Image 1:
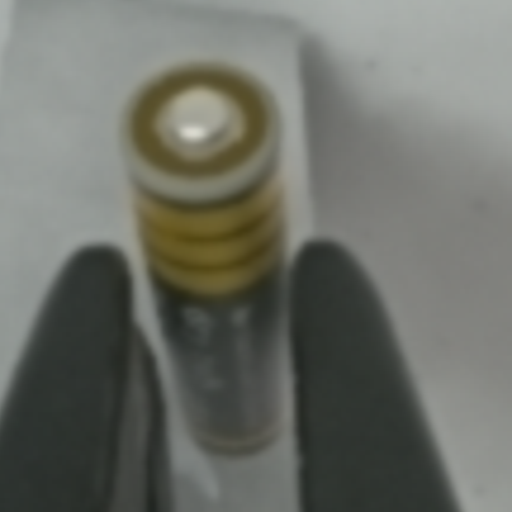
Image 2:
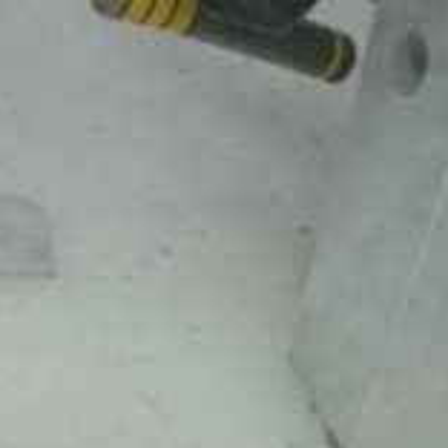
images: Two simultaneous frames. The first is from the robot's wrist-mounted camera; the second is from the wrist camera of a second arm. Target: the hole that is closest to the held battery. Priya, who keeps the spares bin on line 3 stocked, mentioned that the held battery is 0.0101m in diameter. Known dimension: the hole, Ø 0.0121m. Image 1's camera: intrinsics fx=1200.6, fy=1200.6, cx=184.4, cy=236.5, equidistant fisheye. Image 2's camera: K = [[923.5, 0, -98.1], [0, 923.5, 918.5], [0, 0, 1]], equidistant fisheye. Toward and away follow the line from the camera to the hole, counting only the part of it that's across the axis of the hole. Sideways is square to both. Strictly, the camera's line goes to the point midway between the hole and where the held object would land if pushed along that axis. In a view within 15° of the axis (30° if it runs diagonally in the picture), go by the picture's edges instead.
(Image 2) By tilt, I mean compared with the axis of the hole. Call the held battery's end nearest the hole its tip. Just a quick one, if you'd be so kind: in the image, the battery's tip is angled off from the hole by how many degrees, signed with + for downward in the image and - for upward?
+6.4°
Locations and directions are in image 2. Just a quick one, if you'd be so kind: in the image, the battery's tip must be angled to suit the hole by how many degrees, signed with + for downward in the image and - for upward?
-6.4°
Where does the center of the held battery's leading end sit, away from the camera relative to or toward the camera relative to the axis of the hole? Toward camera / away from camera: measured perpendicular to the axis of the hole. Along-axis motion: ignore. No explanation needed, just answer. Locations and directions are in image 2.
Away
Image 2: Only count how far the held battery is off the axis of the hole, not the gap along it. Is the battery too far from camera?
Yes
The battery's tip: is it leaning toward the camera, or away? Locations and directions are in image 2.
away
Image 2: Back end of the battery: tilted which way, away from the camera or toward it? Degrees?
Toward the camera, 13.7°
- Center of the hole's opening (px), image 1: [152, 484]
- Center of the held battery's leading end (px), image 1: [236, 411]
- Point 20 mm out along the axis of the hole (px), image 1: [181, 368]
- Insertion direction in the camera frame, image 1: [-0.14, 0.63, 0.76]
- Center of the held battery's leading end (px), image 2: [341, 60]
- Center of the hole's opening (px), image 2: [409, 63]
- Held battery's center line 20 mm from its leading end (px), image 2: [239, 24]
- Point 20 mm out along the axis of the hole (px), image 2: [293, 32]
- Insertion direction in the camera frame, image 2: [1.00, -0.01, 0.00]
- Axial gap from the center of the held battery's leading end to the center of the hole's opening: 8.6 mm
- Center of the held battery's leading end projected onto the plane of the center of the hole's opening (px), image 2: [387, 73]
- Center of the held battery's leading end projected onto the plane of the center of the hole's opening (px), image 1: [221, 457]
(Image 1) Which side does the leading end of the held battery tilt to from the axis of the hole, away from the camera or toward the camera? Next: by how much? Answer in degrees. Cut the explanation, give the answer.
10.7° away
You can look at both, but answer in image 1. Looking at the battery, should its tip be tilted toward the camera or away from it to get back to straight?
toward
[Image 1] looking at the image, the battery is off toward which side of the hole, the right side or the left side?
the right side
